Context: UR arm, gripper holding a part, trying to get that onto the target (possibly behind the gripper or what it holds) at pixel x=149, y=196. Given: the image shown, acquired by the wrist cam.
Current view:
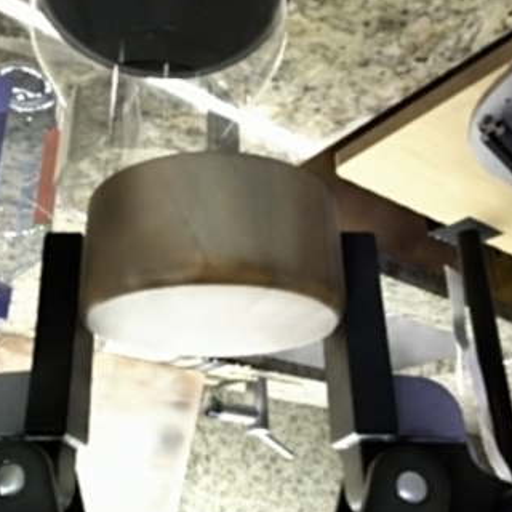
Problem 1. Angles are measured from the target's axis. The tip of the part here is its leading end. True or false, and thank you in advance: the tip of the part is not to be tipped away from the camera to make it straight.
False
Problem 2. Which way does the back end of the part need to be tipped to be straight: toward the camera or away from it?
The back end needs to be tipped toward the camera.
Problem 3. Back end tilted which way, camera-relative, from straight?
Away from the camera.
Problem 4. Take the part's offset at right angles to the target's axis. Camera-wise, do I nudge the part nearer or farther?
farther
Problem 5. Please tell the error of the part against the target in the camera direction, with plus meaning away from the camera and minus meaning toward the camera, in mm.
-14 mm
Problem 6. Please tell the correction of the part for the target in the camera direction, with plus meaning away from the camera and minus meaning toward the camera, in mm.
+14 mm
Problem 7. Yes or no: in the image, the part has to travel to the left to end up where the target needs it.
Yes
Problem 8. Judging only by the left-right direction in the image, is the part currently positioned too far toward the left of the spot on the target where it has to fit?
No
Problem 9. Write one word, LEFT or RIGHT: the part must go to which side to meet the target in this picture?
LEFT
